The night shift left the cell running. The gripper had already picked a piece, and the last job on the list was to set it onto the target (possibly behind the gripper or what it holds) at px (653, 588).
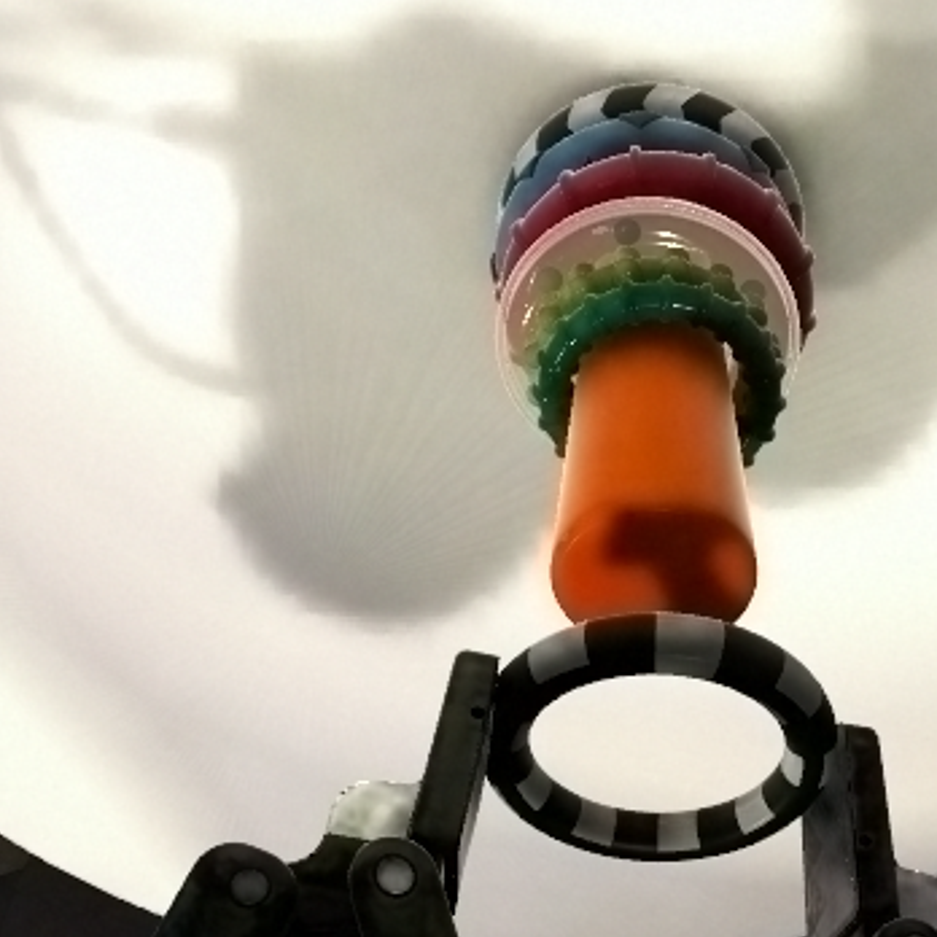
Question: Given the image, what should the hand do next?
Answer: It's lined up and straight, so guide it straight on.
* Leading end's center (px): [657, 729]
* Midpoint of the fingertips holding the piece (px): [659, 701]
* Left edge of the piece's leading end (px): [489, 725]
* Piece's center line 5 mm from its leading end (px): [656, 752]
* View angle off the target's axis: 43.2°
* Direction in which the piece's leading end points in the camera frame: [0.04, -0.64, 0.76]
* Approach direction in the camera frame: [0.02, -0.66, 0.75]
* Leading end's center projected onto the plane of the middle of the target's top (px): [656, 596]
